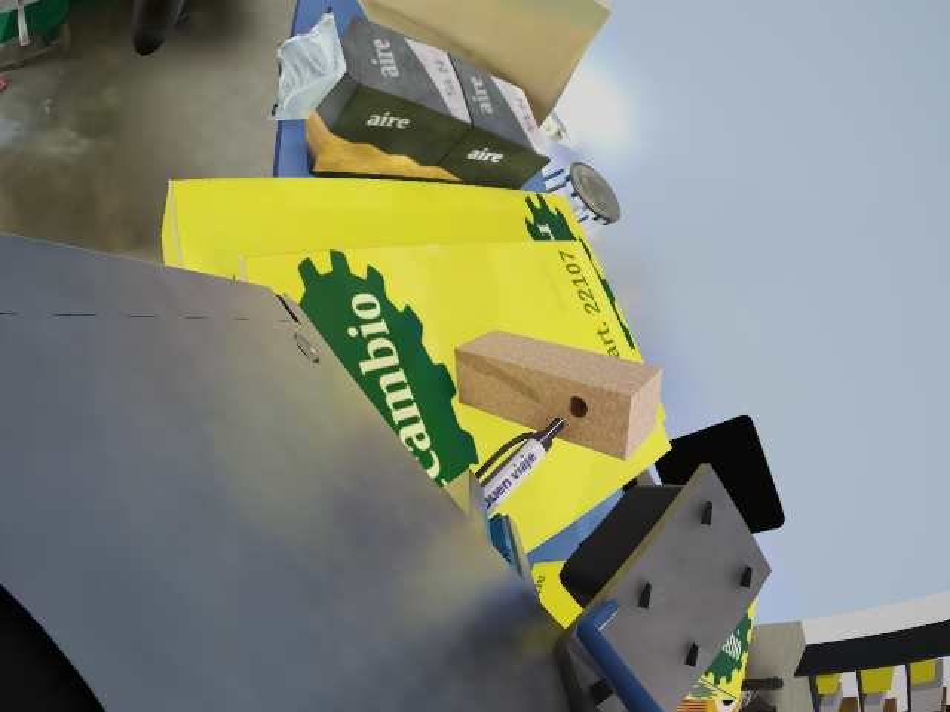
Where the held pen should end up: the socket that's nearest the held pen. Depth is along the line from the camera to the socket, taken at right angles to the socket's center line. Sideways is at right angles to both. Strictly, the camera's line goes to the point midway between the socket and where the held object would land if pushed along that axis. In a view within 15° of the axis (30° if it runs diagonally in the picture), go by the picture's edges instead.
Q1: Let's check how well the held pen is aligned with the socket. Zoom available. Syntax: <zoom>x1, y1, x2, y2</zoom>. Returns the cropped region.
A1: <zoom>490, 360, 640, 510</zoom>
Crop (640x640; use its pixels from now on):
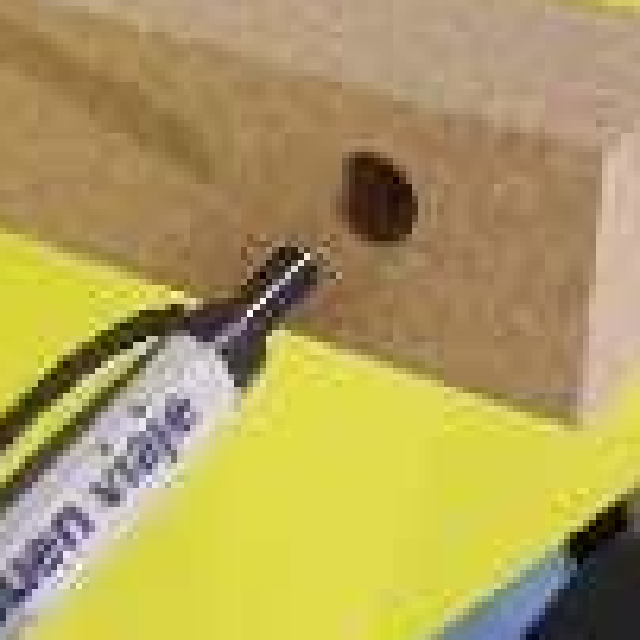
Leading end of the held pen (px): x=298, y=266
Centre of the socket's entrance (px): x=373, y=199
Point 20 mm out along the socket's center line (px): x=253, y=292
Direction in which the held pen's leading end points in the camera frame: [0.68, -0.55, 0.49]
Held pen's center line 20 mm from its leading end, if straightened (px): x=172, y=363
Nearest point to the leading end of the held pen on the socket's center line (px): x=342, y=223
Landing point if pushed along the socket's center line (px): x=328, y=241

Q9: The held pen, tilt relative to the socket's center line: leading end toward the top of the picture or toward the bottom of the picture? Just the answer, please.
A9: Up

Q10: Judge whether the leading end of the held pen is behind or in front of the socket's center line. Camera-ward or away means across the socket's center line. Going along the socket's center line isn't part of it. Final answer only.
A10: Behind

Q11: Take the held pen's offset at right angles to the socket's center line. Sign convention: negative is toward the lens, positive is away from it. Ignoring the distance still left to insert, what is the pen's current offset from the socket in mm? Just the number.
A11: 7.5

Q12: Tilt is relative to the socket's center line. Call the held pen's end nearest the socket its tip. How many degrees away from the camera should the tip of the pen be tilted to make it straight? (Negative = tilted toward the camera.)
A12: 16°

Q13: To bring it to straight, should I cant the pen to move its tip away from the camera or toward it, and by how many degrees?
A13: Tip away from the camera, 16°
